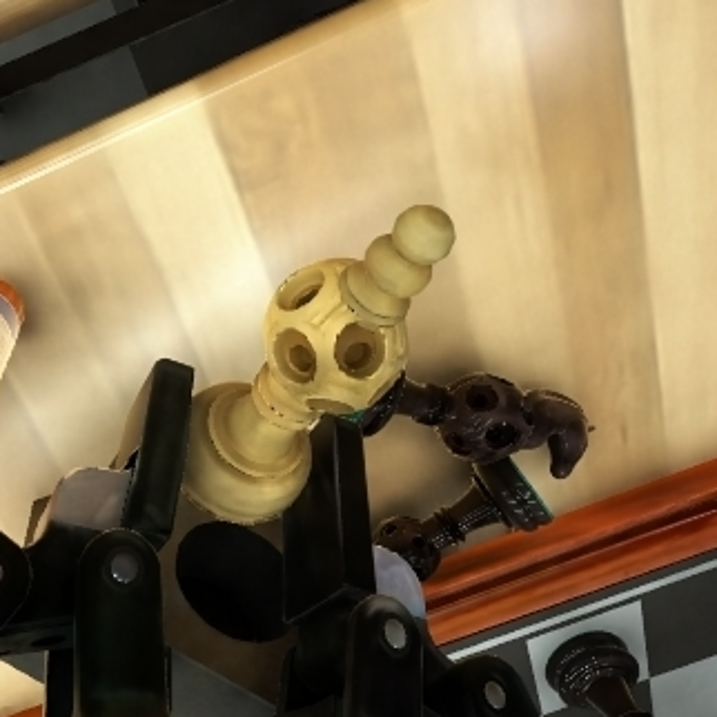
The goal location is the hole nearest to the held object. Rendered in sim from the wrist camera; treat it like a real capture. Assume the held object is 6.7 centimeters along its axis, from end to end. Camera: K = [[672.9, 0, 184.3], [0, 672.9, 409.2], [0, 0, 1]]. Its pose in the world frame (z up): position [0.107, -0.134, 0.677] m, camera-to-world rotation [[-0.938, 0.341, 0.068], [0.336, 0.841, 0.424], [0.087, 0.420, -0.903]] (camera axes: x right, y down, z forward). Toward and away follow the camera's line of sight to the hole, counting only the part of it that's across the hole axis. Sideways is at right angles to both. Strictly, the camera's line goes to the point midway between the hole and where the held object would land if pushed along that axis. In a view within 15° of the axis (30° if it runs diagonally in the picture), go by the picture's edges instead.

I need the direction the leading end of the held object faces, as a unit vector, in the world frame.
[0.51, 0.67, -0.55]
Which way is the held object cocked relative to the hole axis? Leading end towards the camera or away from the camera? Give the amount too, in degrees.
17° away
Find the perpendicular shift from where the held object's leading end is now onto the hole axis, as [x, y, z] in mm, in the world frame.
[-9.2, 10.3, 6.3]
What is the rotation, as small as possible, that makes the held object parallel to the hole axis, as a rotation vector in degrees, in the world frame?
[12, -12, -3]
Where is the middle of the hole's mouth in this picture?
(239, 578)
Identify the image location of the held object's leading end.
(233, 457)
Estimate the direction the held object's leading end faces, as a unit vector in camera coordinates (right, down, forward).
[-0.30, 0.50, 0.81]
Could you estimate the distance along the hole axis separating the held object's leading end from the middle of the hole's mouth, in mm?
27.8
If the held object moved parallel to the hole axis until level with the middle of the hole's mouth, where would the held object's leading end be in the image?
(182, 539)
